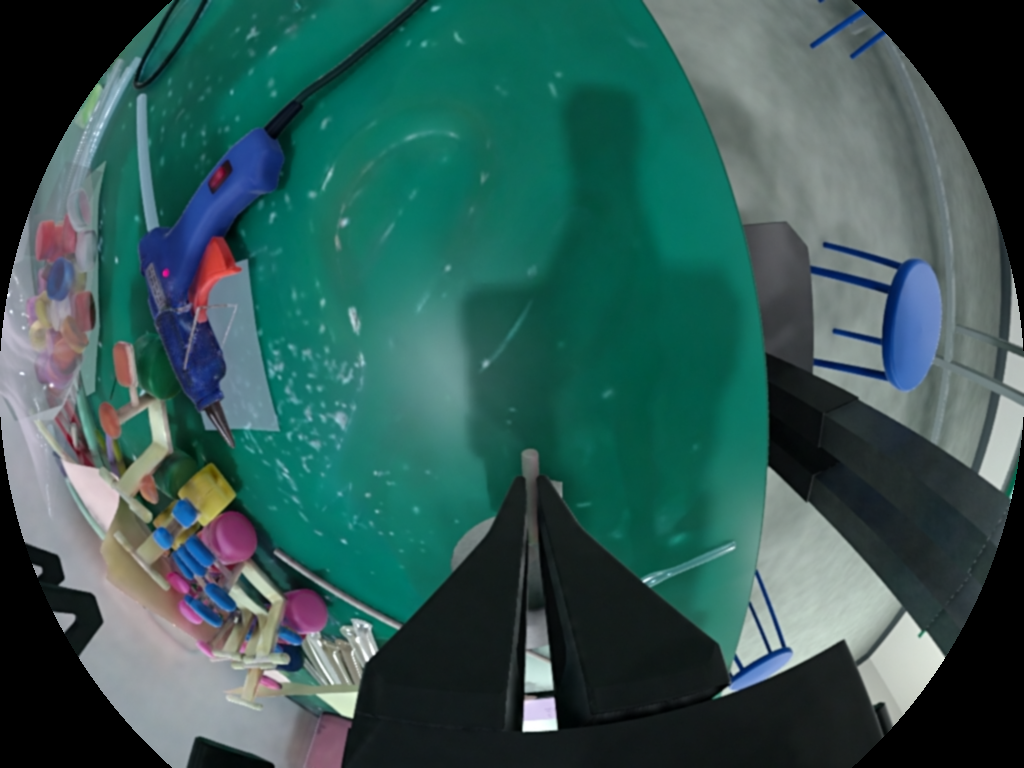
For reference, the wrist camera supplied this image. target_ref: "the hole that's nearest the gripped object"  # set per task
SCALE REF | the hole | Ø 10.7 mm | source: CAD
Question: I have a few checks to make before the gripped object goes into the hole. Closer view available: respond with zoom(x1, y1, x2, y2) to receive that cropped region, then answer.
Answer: zoom(450, 470, 570, 590)
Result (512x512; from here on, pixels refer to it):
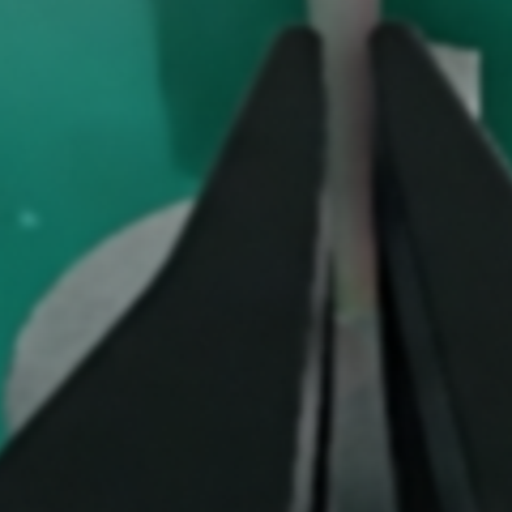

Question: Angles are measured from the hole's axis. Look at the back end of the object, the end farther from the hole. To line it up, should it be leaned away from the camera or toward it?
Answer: Away

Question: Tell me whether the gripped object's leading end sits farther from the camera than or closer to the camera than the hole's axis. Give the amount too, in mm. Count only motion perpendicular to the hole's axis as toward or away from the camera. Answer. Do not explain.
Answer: farther, 2.2 mm

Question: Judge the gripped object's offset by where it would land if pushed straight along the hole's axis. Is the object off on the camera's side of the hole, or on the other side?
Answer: the other side

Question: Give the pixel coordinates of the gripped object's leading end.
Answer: [353, 298]

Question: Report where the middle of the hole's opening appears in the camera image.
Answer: [305, 361]

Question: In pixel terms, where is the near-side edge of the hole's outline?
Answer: [308, 408]

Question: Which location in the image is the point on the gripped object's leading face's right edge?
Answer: [382, 295]

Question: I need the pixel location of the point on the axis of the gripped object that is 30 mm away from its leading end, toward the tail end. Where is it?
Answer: [344, 16]

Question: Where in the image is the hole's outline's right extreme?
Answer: [371, 356]

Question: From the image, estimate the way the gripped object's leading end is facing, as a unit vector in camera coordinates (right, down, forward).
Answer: [0.06, 0.91, 0.40]

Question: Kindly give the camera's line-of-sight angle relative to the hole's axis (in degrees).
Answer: 43.8°

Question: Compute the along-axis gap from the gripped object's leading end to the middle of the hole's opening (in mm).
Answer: 4.9 mm

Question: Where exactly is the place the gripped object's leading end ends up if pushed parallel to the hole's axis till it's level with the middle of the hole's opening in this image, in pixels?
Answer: [356, 339]
